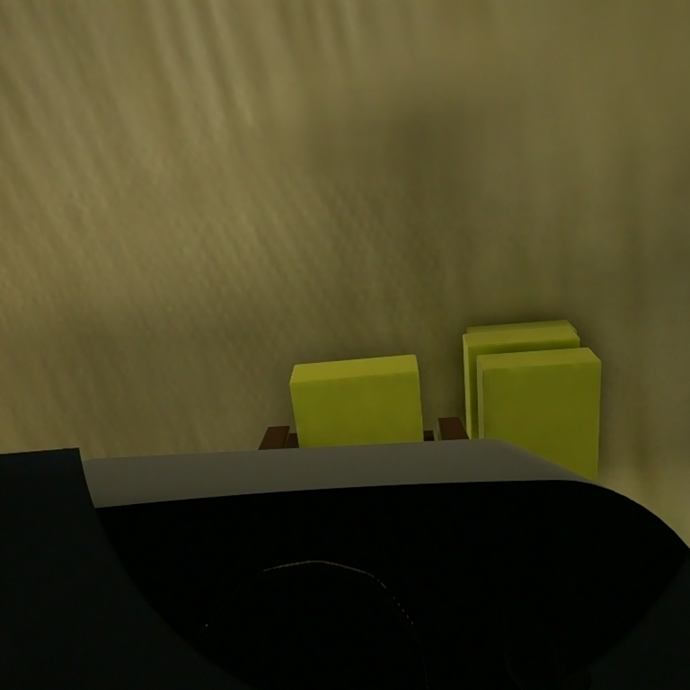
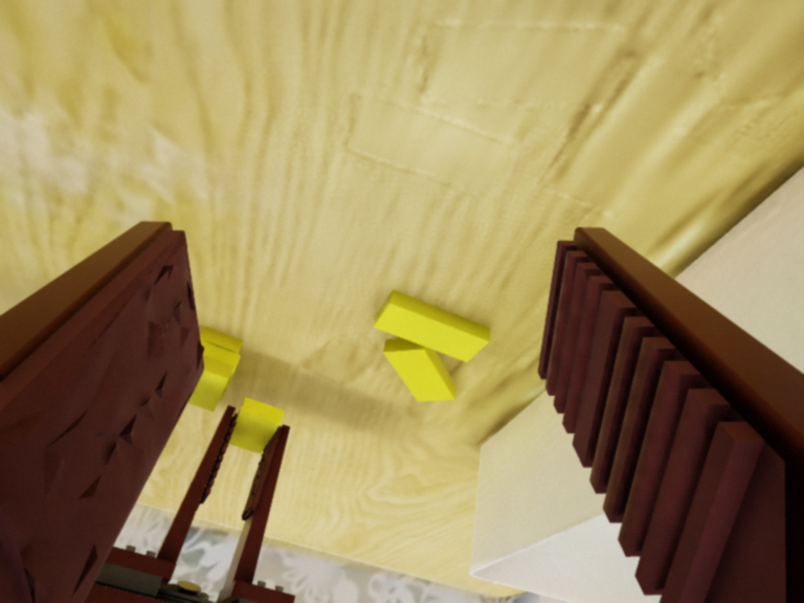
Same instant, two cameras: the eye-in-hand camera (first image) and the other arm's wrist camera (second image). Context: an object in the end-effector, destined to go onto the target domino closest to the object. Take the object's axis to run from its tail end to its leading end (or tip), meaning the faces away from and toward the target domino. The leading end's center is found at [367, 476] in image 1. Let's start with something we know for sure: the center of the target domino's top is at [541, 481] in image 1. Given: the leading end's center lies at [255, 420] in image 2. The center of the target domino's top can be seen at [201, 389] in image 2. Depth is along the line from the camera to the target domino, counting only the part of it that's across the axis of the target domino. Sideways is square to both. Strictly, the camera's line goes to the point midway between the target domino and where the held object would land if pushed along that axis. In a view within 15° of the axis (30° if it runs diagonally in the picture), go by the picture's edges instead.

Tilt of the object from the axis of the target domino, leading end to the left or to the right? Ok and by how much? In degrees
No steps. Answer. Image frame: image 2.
0°

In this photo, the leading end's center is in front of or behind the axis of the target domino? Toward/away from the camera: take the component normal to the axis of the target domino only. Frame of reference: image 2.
behind

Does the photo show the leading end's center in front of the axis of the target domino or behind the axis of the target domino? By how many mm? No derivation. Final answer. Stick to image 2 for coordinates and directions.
behind, 6.4 mm

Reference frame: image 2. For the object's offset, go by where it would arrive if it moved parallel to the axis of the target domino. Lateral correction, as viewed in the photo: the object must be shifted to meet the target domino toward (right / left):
Left

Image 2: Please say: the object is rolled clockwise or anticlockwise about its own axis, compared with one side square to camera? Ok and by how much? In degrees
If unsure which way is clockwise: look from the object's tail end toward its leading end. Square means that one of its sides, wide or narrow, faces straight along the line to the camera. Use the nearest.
clockwise, 4°

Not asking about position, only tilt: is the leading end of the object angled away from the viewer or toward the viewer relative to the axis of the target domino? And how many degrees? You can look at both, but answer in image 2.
away, 2°

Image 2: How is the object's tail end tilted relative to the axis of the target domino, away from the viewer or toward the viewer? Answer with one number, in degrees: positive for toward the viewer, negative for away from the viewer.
2

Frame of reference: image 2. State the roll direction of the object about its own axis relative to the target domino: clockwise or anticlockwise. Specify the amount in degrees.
anticlockwise, 1°

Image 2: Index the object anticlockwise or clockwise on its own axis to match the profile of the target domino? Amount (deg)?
clockwise, 1°
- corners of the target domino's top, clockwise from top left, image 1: [481, 368], [603, 360], [595, 582], [486, 587]
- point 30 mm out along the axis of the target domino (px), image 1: [592, 593]
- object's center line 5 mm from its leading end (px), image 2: [252, 429]
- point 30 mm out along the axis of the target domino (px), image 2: [176, 445]
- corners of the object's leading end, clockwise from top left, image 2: [245, 396], [285, 410], [264, 441], [229, 430]
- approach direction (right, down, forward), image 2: [0.17, -0.78, 0.60]
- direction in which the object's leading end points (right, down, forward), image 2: [0.16, -0.76, 0.63]
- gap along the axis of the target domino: 3.9 mm
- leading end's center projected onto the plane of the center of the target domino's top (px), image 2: [258, 414]
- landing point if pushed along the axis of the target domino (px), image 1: [367, 465]
